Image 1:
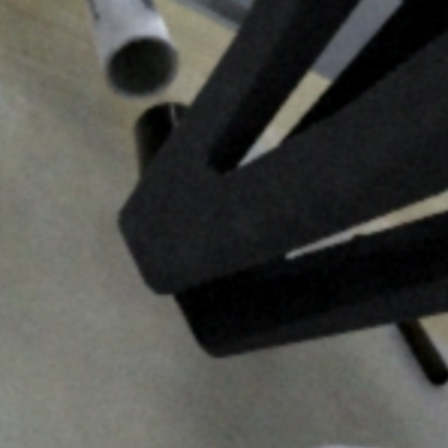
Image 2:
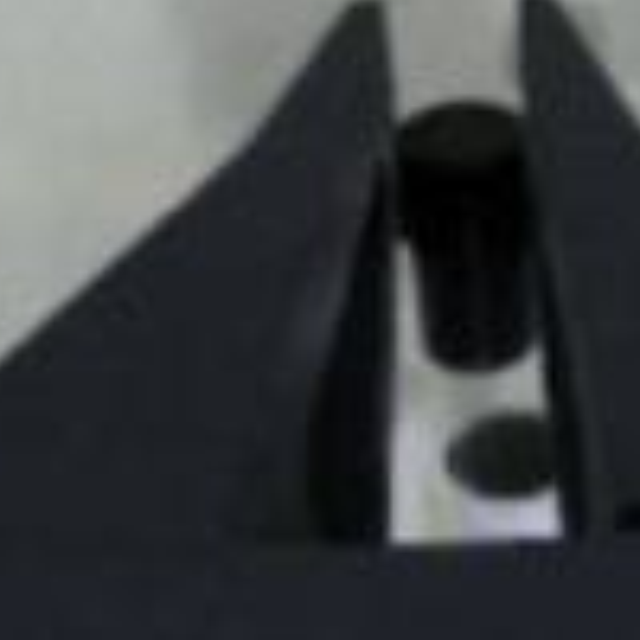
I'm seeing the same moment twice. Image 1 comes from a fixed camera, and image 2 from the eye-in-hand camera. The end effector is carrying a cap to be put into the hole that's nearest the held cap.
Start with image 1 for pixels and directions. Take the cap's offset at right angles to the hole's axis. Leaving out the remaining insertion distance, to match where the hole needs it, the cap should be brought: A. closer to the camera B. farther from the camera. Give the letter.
A
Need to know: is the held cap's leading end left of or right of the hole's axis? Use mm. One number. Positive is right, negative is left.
0.7
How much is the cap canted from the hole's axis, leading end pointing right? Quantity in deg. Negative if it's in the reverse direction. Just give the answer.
5
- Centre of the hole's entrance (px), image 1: (141, 68)
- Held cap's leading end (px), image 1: (167, 128)
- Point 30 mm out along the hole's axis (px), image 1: (180, 174)
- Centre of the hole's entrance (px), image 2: (512, 452)
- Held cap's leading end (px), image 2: (479, 341)
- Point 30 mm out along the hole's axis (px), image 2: (490, 231)
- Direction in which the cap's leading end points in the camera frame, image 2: [0.07, 0.88, 0.46]
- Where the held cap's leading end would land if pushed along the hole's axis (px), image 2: (492, 455)
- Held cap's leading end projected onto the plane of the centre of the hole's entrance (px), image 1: (148, 75)
